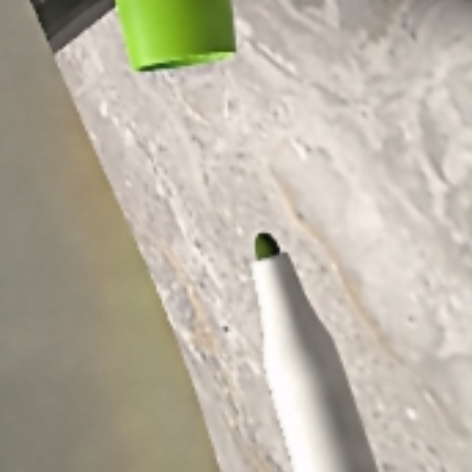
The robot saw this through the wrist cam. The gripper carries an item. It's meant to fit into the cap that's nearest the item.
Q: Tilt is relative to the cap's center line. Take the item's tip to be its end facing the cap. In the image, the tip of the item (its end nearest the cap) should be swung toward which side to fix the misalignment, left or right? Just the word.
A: right

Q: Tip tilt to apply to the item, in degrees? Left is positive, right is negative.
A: -8°

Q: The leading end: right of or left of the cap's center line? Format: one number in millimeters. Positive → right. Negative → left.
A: +4.9

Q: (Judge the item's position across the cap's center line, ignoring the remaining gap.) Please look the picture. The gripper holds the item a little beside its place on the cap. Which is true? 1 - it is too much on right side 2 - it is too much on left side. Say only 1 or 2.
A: 1

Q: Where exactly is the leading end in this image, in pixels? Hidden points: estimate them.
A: [261, 232]

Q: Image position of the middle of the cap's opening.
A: [184, 62]

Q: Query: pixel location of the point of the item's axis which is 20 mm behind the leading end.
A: [318, 412]

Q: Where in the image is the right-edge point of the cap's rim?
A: [231, 54]

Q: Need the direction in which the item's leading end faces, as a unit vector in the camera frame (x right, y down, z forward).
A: [-0.30, -0.95, -0.08]

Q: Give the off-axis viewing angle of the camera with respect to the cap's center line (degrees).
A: 85°

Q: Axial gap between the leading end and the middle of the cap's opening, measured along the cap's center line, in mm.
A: 18.5 mm

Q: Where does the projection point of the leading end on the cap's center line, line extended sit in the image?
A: [215, 239]

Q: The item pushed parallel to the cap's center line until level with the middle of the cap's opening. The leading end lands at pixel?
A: [231, 54]

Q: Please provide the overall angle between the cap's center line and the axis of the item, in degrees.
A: 8°
